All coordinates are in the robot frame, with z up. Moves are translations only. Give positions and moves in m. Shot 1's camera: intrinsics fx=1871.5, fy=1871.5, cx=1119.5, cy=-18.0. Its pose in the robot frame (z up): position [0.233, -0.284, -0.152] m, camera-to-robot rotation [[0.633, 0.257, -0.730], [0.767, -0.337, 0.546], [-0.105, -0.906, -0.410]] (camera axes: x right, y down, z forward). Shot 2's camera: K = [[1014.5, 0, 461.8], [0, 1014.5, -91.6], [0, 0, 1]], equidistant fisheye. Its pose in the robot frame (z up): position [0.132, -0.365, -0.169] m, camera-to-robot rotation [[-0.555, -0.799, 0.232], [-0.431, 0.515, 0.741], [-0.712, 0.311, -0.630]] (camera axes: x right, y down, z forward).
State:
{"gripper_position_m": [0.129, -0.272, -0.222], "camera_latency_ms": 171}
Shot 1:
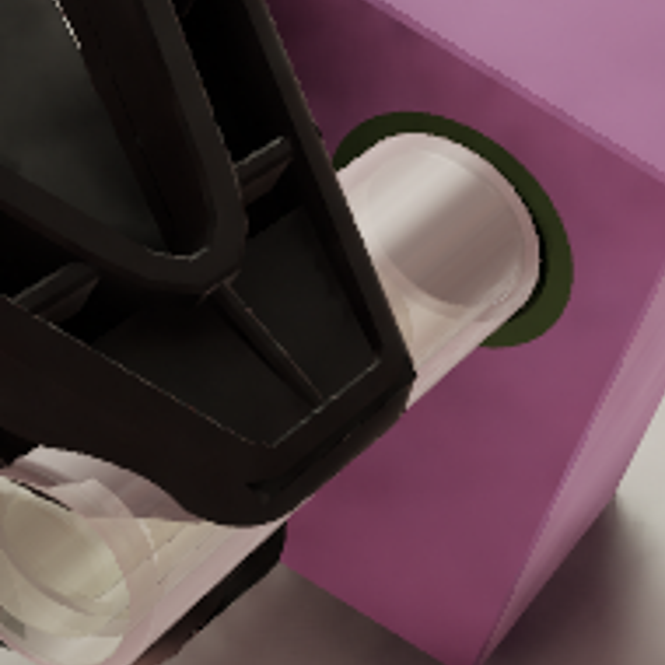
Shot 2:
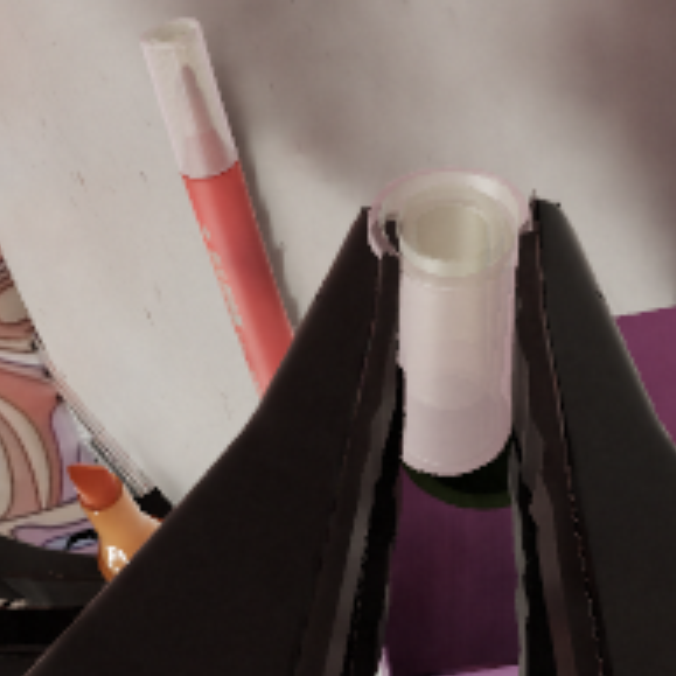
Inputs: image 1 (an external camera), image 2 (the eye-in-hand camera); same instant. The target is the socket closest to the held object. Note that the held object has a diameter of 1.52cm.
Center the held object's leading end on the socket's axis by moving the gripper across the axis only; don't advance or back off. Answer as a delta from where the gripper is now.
[-0.003, -0.002, -0.003]
